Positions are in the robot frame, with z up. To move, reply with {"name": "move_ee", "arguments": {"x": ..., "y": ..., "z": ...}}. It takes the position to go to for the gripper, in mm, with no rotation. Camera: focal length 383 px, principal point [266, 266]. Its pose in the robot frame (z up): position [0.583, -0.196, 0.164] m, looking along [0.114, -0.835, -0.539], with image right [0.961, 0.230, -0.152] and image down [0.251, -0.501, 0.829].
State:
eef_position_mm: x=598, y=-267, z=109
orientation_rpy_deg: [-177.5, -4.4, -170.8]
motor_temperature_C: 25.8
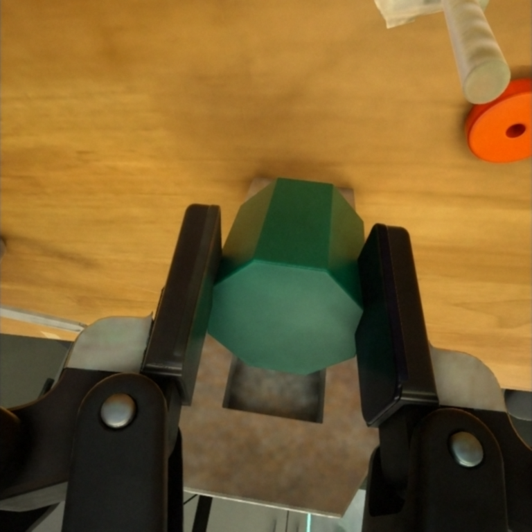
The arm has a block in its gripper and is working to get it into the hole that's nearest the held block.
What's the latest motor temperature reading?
25.8 C
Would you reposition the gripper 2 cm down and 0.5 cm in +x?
{"name": "move_ee", "arguments": {"x": 603, "y": -267, "z": 89}}
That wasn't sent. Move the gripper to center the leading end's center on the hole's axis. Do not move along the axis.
{"name": "move_ee", "arguments": {"x": 598, "y": -267, "z": 106}}
